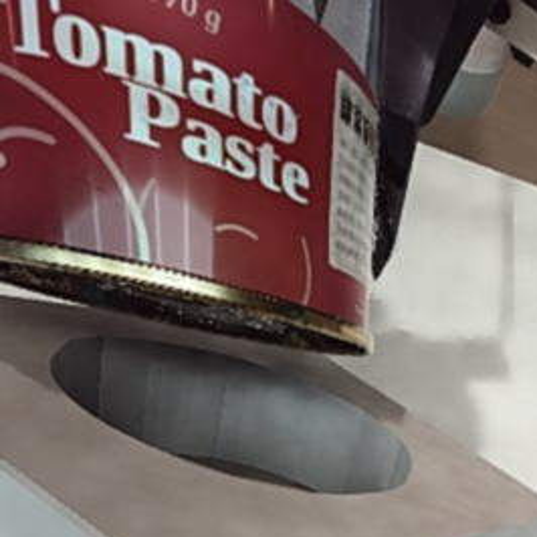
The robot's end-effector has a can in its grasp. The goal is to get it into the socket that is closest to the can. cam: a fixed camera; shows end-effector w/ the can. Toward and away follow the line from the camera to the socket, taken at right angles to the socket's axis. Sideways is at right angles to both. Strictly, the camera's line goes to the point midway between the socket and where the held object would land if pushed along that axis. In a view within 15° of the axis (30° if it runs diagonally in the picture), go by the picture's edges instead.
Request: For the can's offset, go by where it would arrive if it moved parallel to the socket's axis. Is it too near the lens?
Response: Yes

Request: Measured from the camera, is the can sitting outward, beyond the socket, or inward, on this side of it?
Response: Inward

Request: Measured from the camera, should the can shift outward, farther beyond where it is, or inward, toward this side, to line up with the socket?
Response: Outward

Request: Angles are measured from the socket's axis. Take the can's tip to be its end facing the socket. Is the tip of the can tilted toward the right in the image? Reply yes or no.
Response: yes

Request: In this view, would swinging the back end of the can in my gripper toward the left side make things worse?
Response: Yes

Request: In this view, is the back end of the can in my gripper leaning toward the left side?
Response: Yes

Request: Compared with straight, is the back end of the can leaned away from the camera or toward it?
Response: Away from the camera

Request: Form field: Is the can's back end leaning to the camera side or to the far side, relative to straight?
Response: The back end leans 21° to the far side.

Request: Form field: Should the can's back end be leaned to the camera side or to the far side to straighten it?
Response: The back end should be leaned 21° to the camera side.

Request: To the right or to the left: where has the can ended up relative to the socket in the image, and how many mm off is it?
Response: To the left, 11 mm

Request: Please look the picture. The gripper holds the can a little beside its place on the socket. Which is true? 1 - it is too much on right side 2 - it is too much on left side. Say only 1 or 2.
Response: 2

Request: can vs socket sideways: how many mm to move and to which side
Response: 11 mm, right
